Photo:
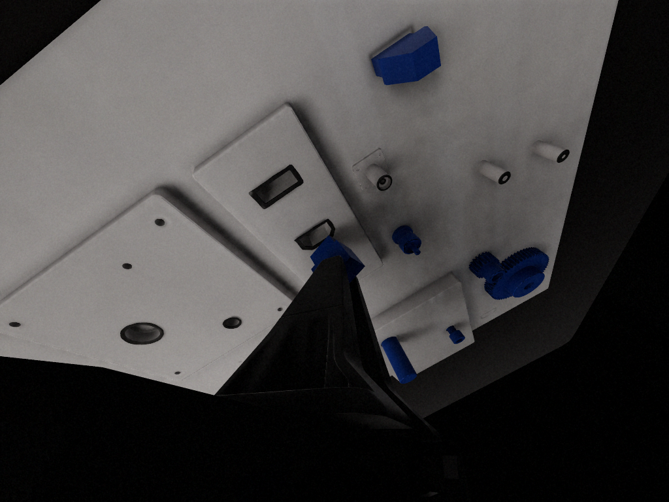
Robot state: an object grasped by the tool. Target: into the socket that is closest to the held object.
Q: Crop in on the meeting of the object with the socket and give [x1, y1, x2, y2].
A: [280, 190, 380, 290]
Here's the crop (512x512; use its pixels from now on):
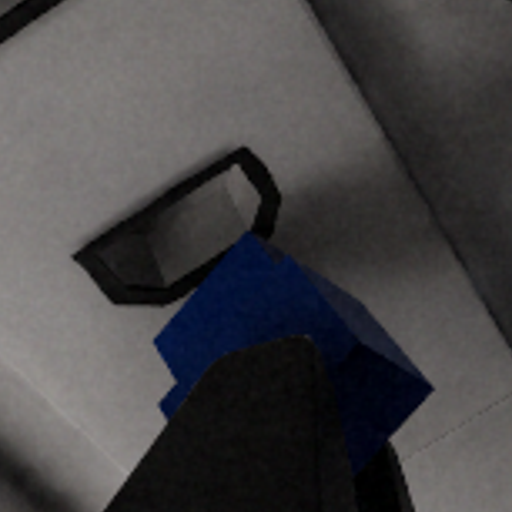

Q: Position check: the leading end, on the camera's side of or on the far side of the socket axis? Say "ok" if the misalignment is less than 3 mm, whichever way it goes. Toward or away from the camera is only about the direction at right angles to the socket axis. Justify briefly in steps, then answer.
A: Leading end at [224, 300], socket at [188, 237]
Gap along the axis ≈ 5.9 mm
Pushed straight in, it lands at [210, 269]
Its miss has a component of 37.6 px away from the camera
Scale that way ≈ 6.87 px/mm
Offset = 37.6 / 6.87 = 5.5 mm
Final answer: Far side

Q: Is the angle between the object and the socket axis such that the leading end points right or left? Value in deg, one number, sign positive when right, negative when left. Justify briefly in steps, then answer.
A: Leading end at [224, 300]
10 mm back along its center line: [260, 352]
If it were straight, that would be at [250, 359]
The difference has a component of 12.4 px right
At about 9.53 px/mm, that's 12.4 / 9.53 = 1.3 mm
Its back end leans asin(1.3 / 10) = 7° that way, so its leading end points left
Final answer: -7
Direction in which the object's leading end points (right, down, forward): [-0.41, -0.55, 0.73]
